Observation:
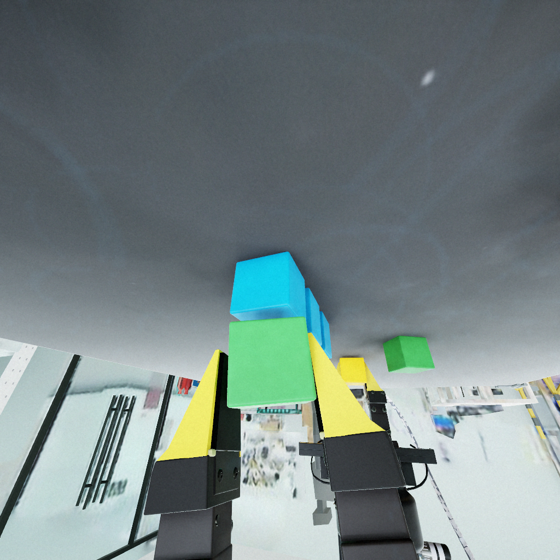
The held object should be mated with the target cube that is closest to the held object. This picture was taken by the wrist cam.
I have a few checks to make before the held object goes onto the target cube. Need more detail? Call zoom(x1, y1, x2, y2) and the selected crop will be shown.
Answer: zoom(170, 260, 370, 460)
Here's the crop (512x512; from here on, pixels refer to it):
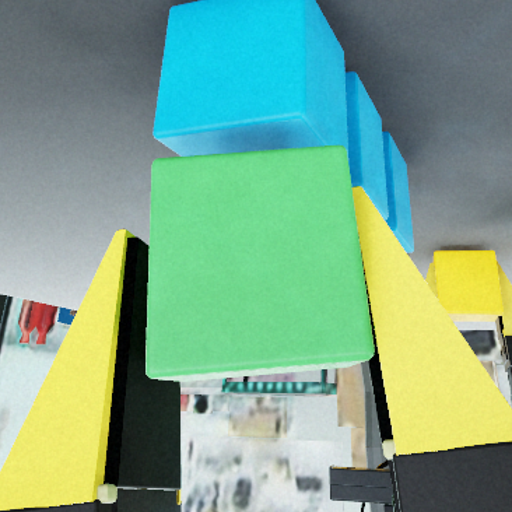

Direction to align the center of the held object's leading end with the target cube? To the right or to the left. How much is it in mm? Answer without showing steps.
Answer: Right, 0.4 mm

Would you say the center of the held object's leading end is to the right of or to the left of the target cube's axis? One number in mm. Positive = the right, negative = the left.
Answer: -0.4

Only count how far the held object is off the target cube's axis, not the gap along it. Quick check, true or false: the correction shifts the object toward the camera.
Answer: False

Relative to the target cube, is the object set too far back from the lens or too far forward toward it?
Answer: Too far forward toward the lens, 10.3 mm.

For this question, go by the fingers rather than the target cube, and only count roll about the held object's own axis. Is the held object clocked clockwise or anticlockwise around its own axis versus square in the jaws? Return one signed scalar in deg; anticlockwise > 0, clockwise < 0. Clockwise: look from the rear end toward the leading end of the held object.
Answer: -12.4

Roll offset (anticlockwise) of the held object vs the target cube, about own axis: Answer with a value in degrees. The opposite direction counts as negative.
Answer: -20.4

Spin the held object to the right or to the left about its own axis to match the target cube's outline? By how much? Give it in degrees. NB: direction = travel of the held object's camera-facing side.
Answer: Left, 20.4 degrees

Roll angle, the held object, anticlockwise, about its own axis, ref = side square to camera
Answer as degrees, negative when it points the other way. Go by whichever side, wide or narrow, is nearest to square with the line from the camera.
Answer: 1.5
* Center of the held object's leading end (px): (253, 179)
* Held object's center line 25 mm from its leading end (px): (262, 337)
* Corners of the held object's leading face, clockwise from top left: (150, 156), (346, 141), (332, 196), (180, 208)
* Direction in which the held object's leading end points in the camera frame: [-0.08, -0.87, 0.49]
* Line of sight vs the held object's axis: 72.3 degrees

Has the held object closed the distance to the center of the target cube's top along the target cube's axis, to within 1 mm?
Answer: No
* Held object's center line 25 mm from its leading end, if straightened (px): (246, 337)
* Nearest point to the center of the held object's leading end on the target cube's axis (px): (254, 196)
